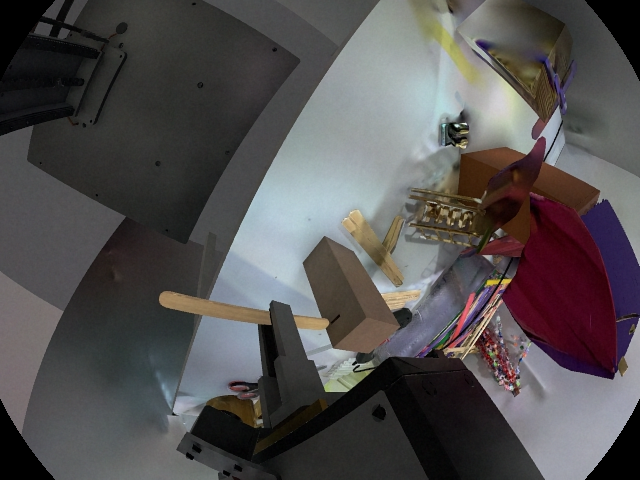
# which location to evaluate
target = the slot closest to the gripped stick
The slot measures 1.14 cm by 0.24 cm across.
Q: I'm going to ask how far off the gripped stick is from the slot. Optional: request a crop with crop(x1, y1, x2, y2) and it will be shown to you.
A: crop(270, 260, 370, 360)
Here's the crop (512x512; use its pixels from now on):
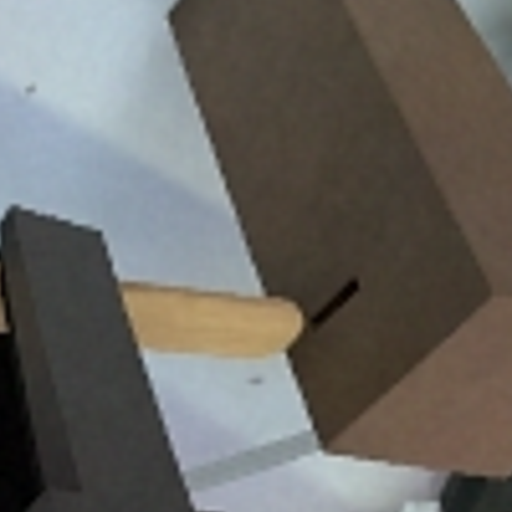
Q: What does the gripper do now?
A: Tilt the gripped stick's tail end 7° toward the top of the picture and 3° further from the camera, pivoting on its leading end. Twist it 11° clockwise, as seen from its tail end. Shift the gripped stick 6 mm toward the top of the picture and 4 mm nearer to the camera. Then guide it straight in.
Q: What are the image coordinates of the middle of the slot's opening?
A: (334, 304)
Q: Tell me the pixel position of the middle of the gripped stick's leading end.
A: (296, 332)
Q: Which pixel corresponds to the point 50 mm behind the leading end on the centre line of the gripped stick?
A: (12, 301)
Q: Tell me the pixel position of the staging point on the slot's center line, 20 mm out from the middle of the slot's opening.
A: (233, 276)
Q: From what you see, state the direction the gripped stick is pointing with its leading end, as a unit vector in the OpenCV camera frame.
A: [0.75, 0.28, 0.59]
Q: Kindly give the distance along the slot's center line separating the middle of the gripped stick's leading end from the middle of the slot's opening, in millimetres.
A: 3 mm
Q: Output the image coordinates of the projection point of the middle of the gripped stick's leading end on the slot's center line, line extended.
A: (321, 301)
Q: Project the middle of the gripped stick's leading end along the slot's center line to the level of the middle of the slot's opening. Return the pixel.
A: (309, 335)
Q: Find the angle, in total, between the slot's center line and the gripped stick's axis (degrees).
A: 7°
